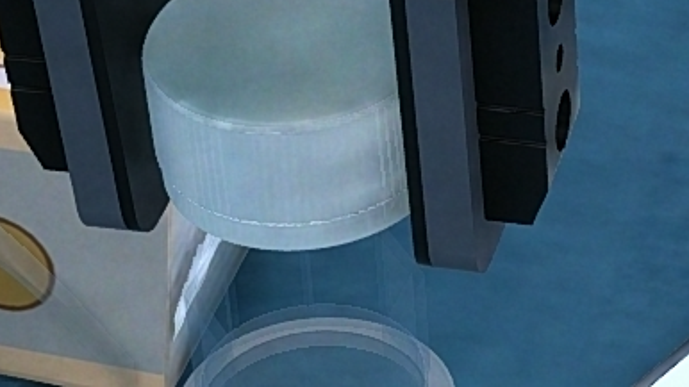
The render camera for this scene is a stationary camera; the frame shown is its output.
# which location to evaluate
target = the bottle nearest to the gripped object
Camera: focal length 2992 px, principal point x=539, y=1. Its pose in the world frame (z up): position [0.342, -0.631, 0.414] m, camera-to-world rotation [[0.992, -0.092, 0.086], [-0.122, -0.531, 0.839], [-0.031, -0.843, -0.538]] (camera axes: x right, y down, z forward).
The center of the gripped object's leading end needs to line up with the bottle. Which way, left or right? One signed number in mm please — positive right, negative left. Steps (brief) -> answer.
Bottom at x=306, y=158, bottle at x=304, y=283
Gap along the axis ≈ 13.9 mm
Pushed straight on, it lands at x=315, y=262
Its miss has a component of 13.3 px right
Scale that way ≈ 9.25 px/mm
Offset = 13.3 / 9.25 = 1.4 mm
So: -1.4
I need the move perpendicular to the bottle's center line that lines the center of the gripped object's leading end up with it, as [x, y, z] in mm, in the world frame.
[-1.4, -3.4, 0.0]
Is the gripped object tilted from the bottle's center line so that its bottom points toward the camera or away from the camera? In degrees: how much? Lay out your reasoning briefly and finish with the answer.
If it were straight, the gripped object would be seen about 55° from end-on
It's seen about 52° from end-on
Its top leans 55 - 52 = 3° toward the camera, so its bottom points away from the camera
So: away, 3°
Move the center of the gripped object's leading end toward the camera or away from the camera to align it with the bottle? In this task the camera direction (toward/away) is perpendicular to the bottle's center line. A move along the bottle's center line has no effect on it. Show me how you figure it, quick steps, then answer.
Bottom at x=306, y=158, bottle at x=304, y=283
Gap along the axis ≈ 13.9 mm
Pushed straight on, it lands at x=315, y=262
Its miss has a component of 19.3 px away from the camera
Scale that way ≈ 5.62 px/mm
Offset = 19.3 / 5.62 = 3.4 mm
So: toward
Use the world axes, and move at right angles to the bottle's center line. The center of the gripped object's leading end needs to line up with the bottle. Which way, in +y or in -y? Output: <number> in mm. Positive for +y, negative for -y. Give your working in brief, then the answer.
Move right ≈ -1.4 mm, along [1.00, 0.00, 0.00]
Move away from the camera ≈ -3.4 mm, along [0.00, 1.00, 0.00]
y: -1.4 × 0.0 + -3.4 × 1.0 = -3.4 mm
So: -3.4
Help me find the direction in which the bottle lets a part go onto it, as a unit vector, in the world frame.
[0.00, 0.00, -1.00]
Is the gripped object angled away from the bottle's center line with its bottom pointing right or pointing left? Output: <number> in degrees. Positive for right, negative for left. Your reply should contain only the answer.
2
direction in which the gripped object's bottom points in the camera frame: [0.05, 0.81, 0.58]
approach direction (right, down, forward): [0.03, 0.84, 0.54]
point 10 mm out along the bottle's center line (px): x=297, y=208
